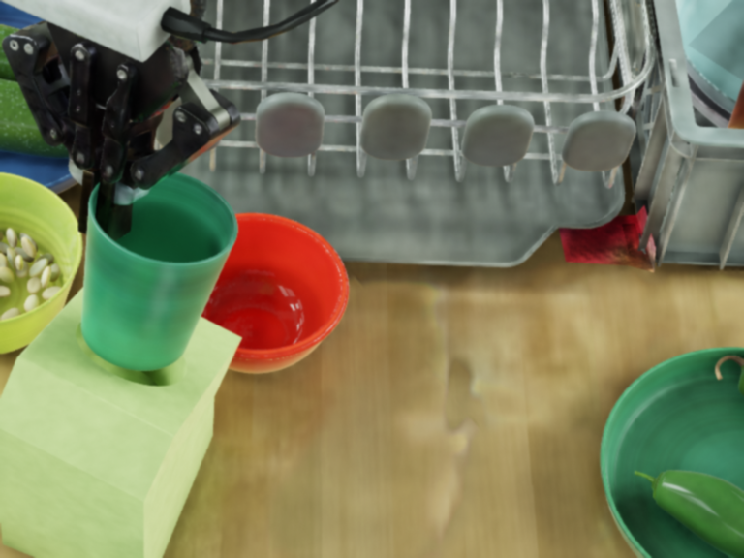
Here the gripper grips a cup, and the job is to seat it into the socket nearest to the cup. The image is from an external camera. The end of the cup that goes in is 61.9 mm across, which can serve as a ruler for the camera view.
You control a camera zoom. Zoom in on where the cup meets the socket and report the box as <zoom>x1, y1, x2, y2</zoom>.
<zoom>0, 170, 340, 510</zoom>
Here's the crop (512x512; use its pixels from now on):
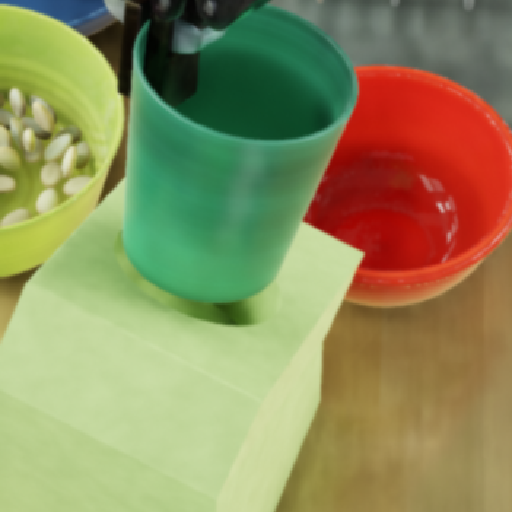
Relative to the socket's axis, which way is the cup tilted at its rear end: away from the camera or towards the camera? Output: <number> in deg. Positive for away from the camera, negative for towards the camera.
-13.7
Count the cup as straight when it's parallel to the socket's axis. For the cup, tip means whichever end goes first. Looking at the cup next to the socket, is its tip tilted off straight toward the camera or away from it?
Its tip is tilted off away from the camera.
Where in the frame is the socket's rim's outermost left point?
(115, 236)
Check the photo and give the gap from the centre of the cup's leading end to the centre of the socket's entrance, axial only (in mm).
13 mm
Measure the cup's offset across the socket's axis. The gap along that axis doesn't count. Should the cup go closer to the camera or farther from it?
Farther
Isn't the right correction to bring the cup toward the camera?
No
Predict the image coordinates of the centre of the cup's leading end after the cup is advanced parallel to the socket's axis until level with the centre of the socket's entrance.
(188, 279)
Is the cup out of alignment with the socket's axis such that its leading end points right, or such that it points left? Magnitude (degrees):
right, 7.2°
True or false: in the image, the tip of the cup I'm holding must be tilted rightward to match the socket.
False
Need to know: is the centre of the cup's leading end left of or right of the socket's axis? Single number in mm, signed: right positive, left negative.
-2
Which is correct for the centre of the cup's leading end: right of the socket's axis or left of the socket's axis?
left
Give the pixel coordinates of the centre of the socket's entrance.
(198, 272)
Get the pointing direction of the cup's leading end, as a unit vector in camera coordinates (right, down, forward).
[-0.26, 0.75, 0.62]
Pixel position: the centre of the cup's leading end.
(201, 250)
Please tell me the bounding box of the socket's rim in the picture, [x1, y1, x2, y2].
[114, 220, 281, 325]
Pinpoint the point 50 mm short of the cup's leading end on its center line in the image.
(228, 142)
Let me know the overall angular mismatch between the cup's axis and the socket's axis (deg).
15.4°
